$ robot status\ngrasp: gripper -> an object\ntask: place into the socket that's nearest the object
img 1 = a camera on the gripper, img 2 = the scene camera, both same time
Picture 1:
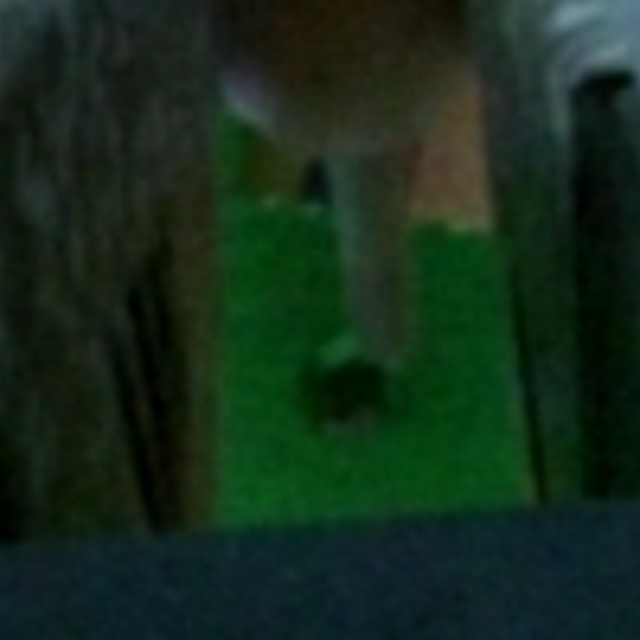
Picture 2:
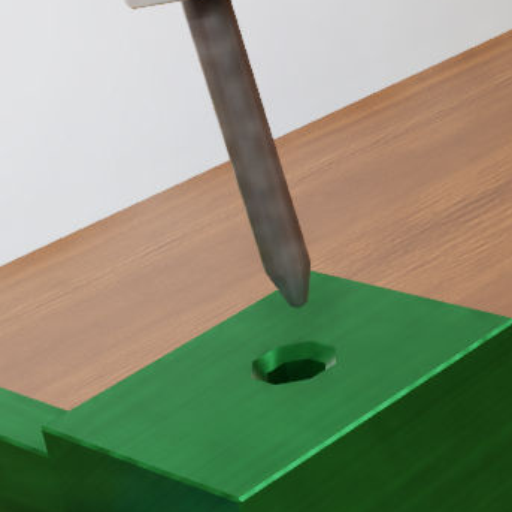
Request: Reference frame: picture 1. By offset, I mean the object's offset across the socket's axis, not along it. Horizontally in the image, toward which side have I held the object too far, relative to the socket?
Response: The right.
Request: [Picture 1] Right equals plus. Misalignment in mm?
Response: 2.9 mm
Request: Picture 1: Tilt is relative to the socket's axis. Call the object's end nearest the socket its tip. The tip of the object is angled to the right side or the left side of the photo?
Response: It is angled to the left side.
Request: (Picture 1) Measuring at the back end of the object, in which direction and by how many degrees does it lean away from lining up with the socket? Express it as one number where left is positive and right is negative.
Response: -2°
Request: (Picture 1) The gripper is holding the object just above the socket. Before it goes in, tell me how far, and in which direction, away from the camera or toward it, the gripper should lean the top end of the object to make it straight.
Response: 6 degrees, toward the camera
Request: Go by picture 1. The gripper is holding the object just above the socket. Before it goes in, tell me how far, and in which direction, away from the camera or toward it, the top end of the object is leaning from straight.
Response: 6 degrees, away from the camera
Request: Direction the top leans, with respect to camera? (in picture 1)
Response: Away from the camera.
